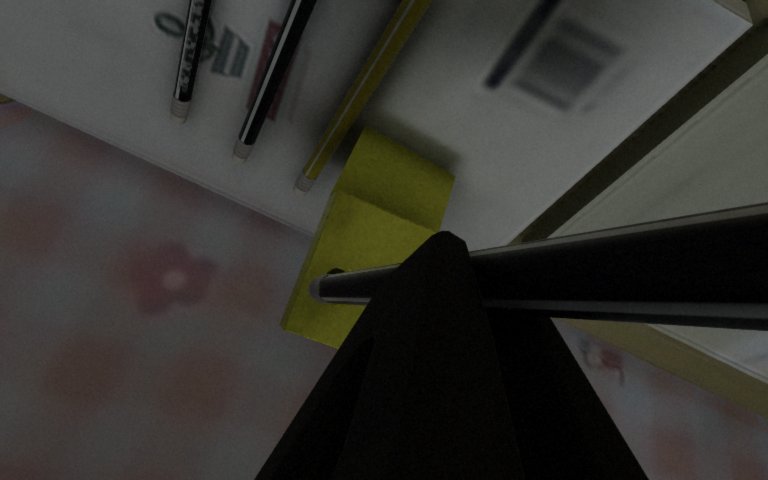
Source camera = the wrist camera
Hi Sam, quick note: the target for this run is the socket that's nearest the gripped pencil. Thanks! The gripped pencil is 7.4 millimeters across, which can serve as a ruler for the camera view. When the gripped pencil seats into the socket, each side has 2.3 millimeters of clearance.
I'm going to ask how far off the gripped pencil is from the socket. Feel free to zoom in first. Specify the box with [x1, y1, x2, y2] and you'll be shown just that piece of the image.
[220, 210, 370, 360]
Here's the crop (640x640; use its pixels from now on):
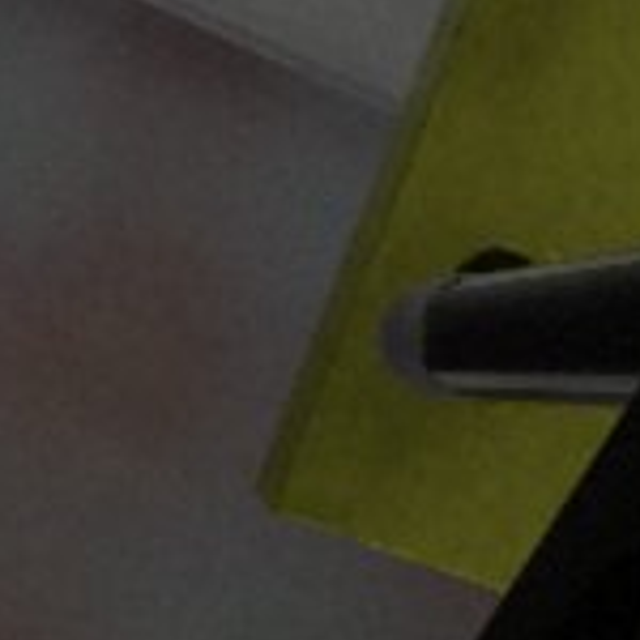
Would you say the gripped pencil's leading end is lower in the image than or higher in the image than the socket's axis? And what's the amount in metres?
Lower, 0.0002 m
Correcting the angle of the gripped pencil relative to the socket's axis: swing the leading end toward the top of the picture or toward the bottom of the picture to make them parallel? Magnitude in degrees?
Up, 3°
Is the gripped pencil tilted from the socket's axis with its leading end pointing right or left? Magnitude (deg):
Left, 3°
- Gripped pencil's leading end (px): (423, 339)
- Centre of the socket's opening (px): (515, 329)
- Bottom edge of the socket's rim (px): (514, 415)
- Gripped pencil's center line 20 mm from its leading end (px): (498, 335)
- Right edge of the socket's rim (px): (598, 328)
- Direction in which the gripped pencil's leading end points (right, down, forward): [-0.33, 0.10, 0.94]
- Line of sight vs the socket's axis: 11°
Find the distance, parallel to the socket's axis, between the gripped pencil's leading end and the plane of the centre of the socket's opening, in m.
Can't tell exactly when looking along the axis: about 0.0000 to 0.0150 m. A look from the side would help.
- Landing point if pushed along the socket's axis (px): (395, 333)
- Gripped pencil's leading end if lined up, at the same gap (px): (552, 334)
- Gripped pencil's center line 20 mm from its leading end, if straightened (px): (479, 351)
